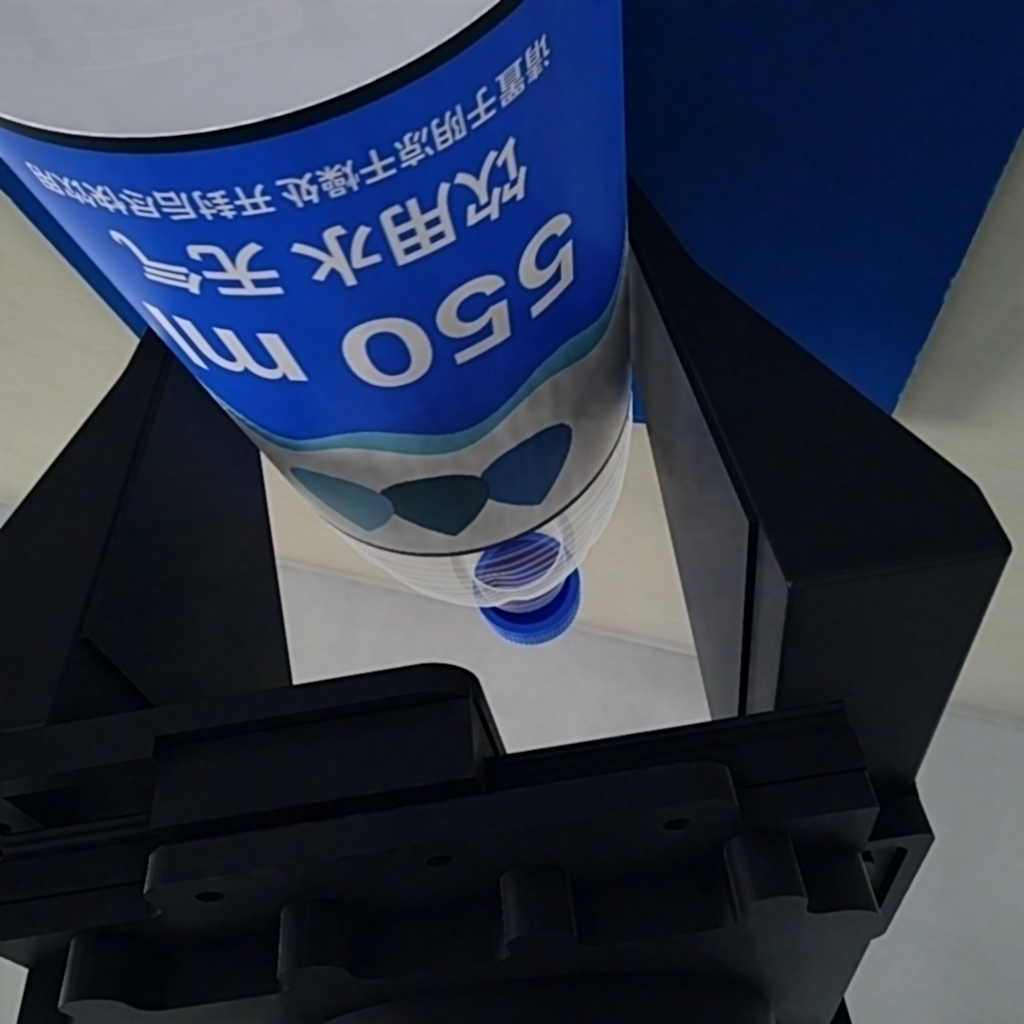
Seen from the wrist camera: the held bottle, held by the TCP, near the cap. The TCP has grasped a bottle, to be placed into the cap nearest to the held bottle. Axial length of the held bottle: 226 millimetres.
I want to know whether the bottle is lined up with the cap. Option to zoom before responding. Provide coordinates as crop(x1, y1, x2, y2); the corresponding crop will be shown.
crop(370, 380, 730, 740)
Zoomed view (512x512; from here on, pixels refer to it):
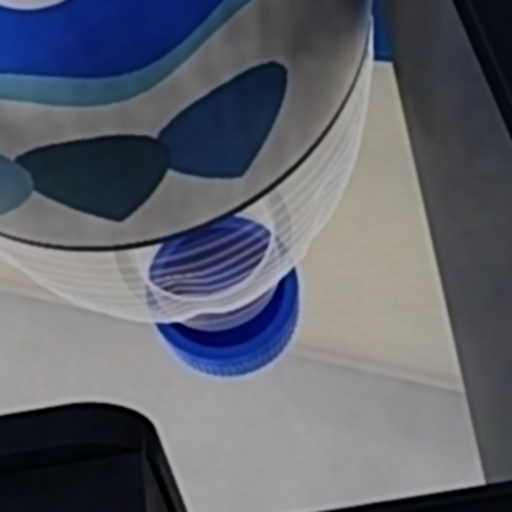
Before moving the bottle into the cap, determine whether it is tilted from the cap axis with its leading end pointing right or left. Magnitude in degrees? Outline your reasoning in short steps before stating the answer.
Leading end at [214, 266]
50 mm back along its center line: [173, 163]
If it were straight, that would be at [177, 159]
The difference has a component of 5.1 px left
At about 6.48 px/mm, that's 5.1 / 6.48 = 0.8 mm
Its rear end leans asin(0.8 / 50) = 1° that way, so its leading end points right
So: Right, 1°
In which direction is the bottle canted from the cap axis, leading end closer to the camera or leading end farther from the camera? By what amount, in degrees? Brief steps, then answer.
Leading end at [214, 266]
50 mm back along its center line: [173, 163]
If it were straight, that would be at [177, 159]
The difference has a component of 2.8 px closer to the camera
At about 5.85 px/mm, that's 2.8 / 5.85 = 0.5 mm
Its rear end leans asin(0.5 / 50) = 1° that way, so its leading end points farther from the camera
So: Farther, 1°
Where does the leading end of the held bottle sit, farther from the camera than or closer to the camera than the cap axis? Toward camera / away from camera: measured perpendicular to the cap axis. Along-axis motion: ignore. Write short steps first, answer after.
Leading end at [214, 266], cap at [221, 286]
Gap along the axis ≈ 21.2 mm
Pushed straight in, it lands at [226, 301]
Its miss has a component of 16.1 px closer to the camera
Scale that way ≈ 4.62 px/mm
Offset = 16.1 / 4.62 = 3.5 mm
So: Closer
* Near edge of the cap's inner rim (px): [241, 344]
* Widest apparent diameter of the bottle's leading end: 132 px
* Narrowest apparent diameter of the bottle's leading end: 124 px
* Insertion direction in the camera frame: [0.12, 0.39, 0.91]
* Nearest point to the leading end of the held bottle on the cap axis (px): [208, 250]
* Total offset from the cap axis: 3.5 mm
